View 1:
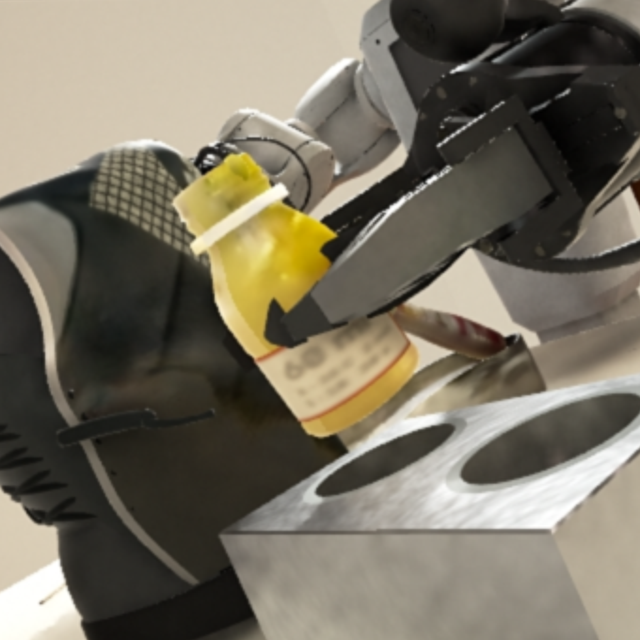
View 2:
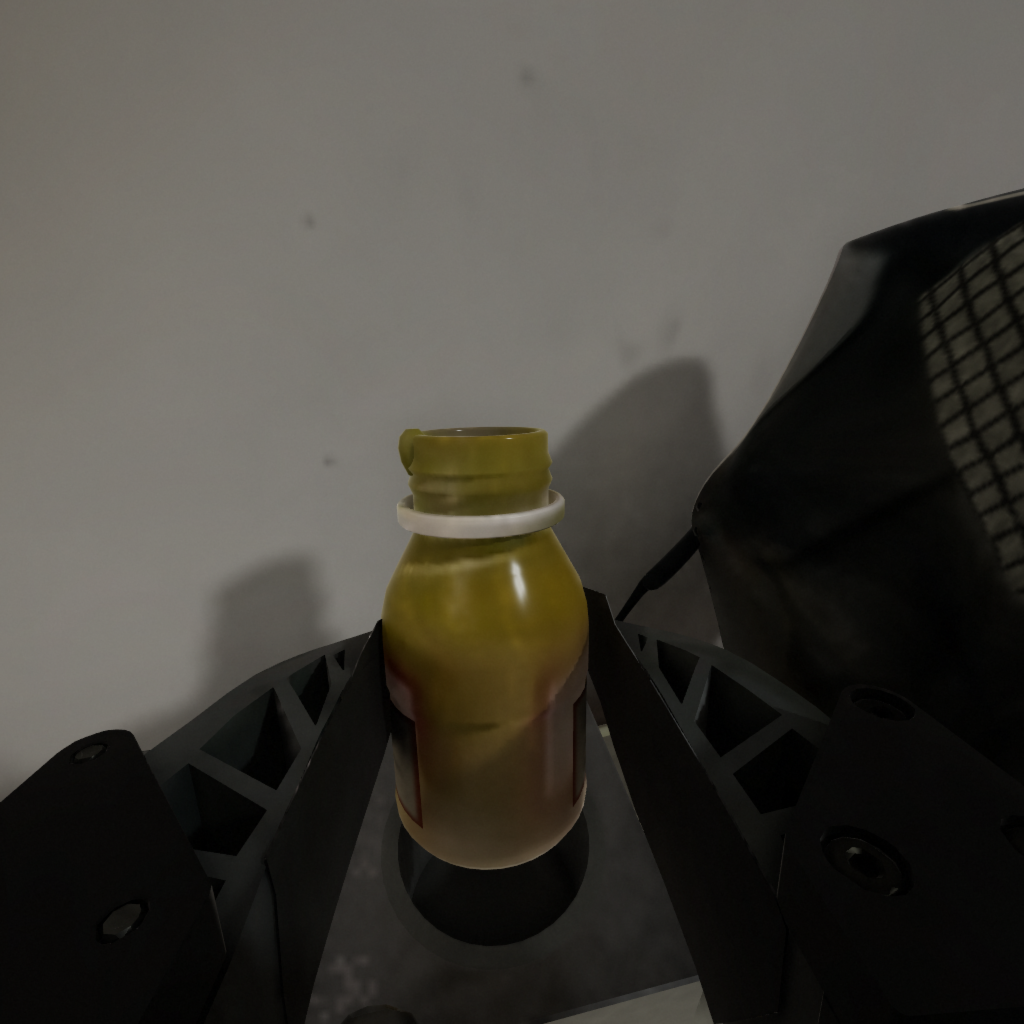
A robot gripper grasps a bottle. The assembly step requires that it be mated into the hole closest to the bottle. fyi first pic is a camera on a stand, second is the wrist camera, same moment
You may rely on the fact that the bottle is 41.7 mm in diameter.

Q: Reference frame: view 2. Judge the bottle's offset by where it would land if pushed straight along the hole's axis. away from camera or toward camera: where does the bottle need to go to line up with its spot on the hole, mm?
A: away from camera, 3 mm
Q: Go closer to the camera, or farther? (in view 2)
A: Farther.
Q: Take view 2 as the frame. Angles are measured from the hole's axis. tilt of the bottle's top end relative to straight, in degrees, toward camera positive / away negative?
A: -13°
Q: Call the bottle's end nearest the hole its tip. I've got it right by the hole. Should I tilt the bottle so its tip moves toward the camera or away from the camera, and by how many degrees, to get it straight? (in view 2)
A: Tip away from the camera, 13°
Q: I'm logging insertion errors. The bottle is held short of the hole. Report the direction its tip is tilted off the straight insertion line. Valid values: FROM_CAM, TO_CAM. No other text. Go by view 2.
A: TO_CAM
